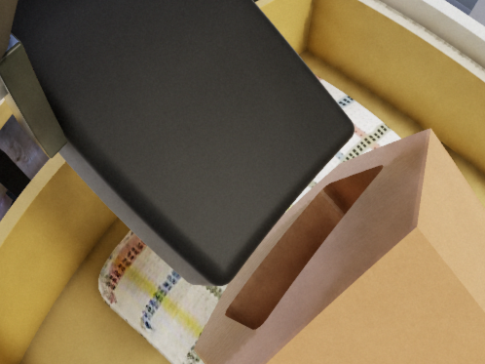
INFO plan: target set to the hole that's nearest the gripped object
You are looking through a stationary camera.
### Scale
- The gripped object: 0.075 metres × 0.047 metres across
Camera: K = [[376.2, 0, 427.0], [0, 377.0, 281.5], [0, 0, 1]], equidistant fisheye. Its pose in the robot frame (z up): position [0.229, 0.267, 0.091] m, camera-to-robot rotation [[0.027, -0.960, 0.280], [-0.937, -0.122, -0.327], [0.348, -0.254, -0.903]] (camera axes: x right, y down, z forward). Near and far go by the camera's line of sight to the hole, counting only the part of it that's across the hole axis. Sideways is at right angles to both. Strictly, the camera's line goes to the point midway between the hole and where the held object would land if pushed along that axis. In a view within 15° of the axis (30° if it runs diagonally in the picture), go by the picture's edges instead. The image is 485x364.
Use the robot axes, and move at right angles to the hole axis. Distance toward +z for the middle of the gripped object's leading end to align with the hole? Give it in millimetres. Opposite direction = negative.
-1.9

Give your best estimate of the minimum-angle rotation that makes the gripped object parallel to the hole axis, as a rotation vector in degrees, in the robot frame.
[-1, 1, 0]

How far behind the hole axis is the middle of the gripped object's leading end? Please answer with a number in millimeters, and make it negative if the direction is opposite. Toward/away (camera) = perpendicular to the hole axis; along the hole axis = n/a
-1.8

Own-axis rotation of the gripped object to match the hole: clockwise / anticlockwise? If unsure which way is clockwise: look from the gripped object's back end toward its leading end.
Clockwise

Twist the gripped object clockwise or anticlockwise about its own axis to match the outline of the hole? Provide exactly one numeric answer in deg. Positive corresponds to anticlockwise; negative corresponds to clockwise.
-3

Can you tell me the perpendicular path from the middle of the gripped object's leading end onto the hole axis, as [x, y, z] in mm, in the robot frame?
[-0.3, 1.3, -1.9]

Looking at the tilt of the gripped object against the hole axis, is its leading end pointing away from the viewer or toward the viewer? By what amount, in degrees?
1° away

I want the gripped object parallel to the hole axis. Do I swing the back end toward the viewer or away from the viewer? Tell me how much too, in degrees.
1° away

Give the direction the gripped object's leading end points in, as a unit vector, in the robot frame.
[-0.42, -0.76, -0.49]

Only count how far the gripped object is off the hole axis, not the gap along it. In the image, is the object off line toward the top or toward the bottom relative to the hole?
Toward the top

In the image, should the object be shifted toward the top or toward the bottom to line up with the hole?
Toward the bottom

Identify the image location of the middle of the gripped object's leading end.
(272, 209)

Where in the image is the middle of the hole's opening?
(297, 240)

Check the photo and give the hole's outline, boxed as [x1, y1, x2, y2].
[222, 162, 387, 331]

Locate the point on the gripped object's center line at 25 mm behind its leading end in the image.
(225, 160)

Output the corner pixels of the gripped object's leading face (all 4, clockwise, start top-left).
(302, 161), (360, 131), (228, 289), (197, 287)

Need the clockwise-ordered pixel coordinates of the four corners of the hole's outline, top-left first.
(325, 184), (387, 162), (258, 331), (222, 314)

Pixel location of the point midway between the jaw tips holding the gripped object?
(147, 67)

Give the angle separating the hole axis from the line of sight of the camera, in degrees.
74

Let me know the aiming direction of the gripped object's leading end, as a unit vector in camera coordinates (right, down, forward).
[0.54, 0.62, 0.57]

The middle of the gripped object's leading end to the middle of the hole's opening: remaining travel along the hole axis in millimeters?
15.9 mm

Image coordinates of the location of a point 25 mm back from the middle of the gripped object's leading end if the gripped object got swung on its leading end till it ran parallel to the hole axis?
(225, 160)

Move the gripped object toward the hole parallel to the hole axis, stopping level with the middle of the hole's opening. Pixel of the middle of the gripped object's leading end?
(301, 238)

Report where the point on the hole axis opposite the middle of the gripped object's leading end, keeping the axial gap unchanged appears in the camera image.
(269, 211)

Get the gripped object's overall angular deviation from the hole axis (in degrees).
1
